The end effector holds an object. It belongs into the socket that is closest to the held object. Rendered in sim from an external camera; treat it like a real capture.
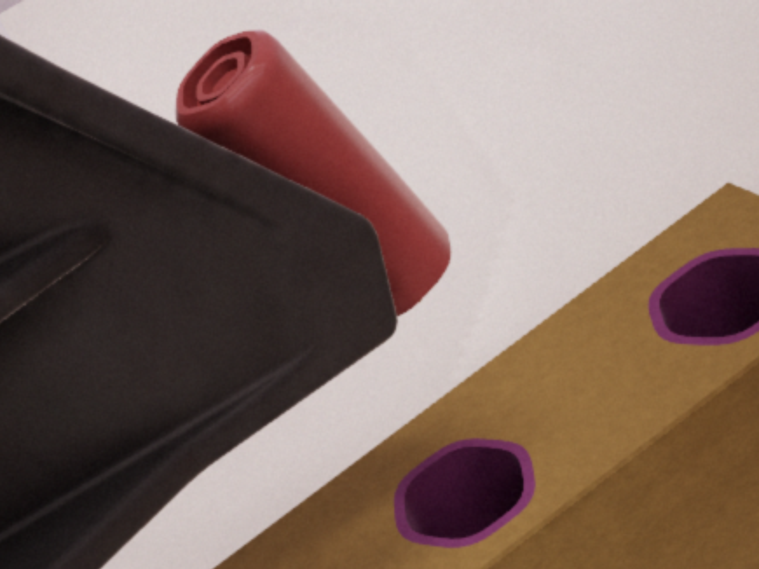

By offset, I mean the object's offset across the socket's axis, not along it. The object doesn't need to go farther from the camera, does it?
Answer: No, it doesn't.

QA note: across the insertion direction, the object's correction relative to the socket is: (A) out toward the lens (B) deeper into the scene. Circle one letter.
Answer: A

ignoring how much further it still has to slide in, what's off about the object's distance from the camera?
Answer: it's too far

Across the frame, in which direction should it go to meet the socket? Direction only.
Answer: left

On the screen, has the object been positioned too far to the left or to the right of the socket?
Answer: It has been positioned too far to the right.

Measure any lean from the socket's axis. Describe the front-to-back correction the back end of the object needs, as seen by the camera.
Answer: Leaning away from the camera

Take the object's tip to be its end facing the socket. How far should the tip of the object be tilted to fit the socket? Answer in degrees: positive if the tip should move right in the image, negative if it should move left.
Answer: -14°
